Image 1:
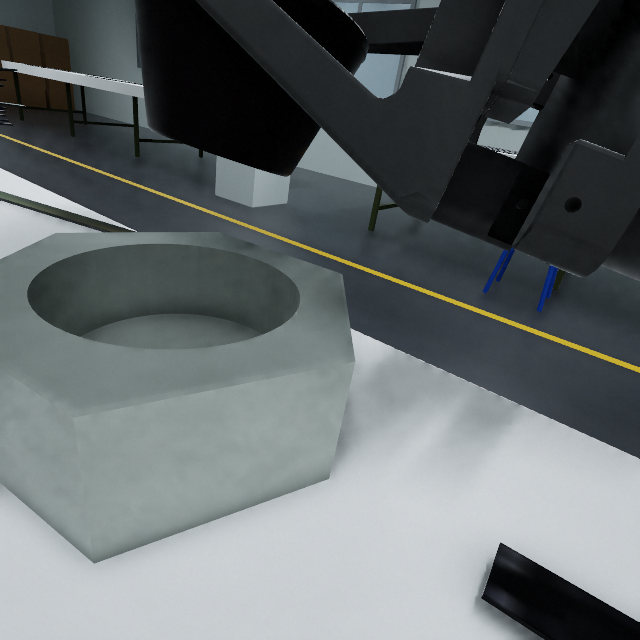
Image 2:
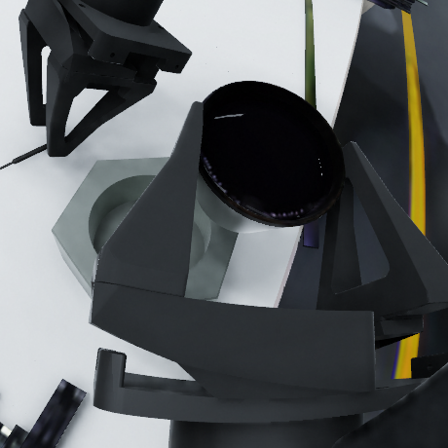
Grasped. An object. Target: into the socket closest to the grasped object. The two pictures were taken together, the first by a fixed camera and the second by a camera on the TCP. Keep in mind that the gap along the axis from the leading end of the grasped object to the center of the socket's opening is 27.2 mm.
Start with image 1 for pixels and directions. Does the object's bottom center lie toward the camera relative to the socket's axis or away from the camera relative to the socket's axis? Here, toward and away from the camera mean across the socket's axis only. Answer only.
away
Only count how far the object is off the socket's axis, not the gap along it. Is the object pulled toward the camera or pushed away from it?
pushed
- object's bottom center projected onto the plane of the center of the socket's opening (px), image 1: [218, 239]
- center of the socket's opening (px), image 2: [149, 224]
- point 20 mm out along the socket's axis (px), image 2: [150, 202]
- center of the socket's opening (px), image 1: [177, 283]
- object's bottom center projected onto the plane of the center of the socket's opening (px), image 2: [228, 219]
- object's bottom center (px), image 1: [222, 153]
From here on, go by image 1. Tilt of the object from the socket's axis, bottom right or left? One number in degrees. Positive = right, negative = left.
-11
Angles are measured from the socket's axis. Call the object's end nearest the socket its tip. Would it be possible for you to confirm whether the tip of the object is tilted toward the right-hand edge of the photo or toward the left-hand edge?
It is tilted toward the left-hand edge.
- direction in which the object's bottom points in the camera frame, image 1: [-0.32, 0.89, 0.32]
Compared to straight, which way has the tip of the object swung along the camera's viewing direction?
Toward the camera
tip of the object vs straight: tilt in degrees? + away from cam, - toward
-4°
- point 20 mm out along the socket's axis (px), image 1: [177, 203]
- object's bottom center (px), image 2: [238, 189]
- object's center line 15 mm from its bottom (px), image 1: [234, 102]
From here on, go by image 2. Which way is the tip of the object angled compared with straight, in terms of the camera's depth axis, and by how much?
Away from the camera, 7°
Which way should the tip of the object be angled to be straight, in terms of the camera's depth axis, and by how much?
Toward the camera, 7°
